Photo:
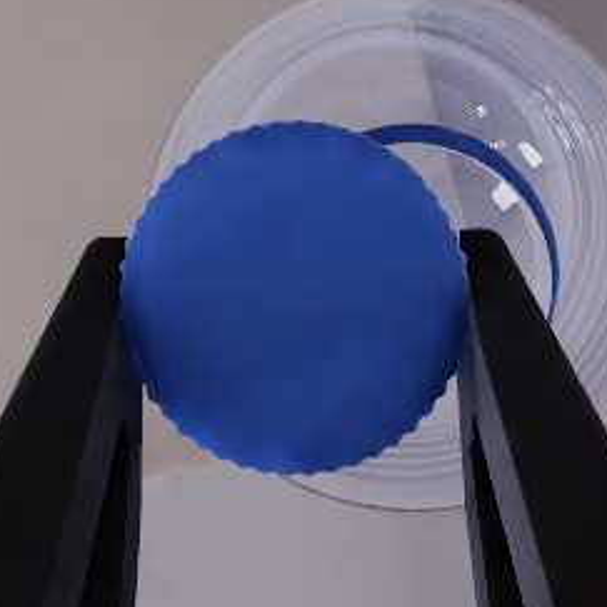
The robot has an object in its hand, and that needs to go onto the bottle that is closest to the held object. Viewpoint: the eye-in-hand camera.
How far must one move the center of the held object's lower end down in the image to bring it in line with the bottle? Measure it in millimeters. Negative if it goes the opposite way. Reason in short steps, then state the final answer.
Leading end at (295, 289), bottle at (415, 279)
Gap along the axis ≈ 12.0 mm
Pushed straight on, it lands at (301, 277)
Its miss has a component of 1.7 px up in the image
Scale that way ≈ 10.58 px/mm
Offset = 1.7 / 10.58 = 0.2 mm
Answer: 0.2
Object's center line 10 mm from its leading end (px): (293, 295)
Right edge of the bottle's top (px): (553, 281)
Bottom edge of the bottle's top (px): (416, 417)
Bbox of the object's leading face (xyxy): [129, 123, 463, 460]
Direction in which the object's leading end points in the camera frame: [0.06, 0.12, 0.99]
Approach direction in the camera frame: [0.09, 0.07, 0.99]
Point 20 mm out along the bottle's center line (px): (422, 302)
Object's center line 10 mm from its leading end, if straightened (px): (290, 301)
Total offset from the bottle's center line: 10.9 mm
